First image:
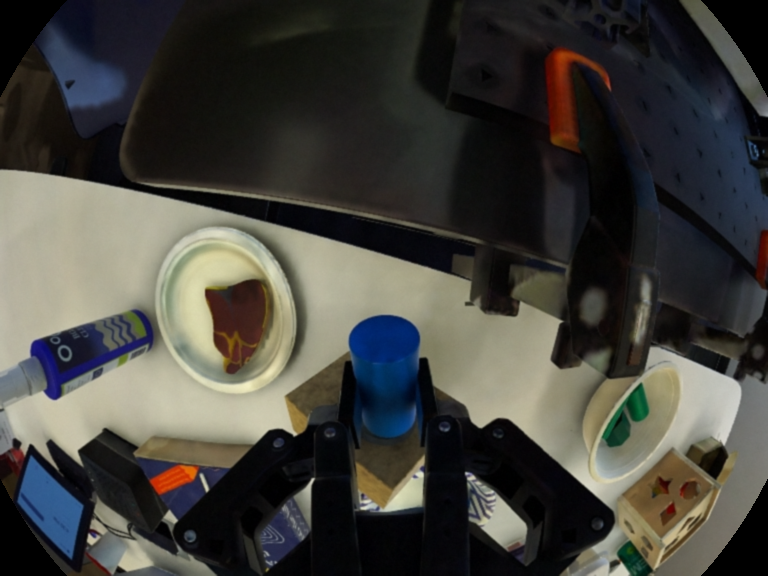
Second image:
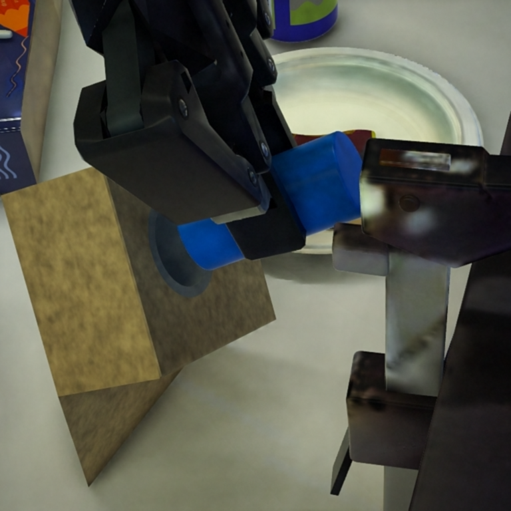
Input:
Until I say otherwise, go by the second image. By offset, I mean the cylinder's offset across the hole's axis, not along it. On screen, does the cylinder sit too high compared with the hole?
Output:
Yes
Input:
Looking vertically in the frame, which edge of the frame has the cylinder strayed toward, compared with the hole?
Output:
The top edge
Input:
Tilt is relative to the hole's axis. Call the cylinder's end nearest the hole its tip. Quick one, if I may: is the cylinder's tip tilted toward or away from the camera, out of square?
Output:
Toward
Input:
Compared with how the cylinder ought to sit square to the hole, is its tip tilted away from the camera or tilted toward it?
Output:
Toward it
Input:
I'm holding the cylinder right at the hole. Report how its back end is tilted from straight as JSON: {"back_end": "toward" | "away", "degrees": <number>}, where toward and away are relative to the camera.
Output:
{"back_end": "away", "degrees": 7}
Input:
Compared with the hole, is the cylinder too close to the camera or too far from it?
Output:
Too close
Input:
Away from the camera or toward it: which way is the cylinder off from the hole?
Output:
toward
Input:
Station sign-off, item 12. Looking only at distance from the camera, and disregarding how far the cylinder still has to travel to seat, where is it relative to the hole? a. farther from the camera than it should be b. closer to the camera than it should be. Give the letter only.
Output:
b
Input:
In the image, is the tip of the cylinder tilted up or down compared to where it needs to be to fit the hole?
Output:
down
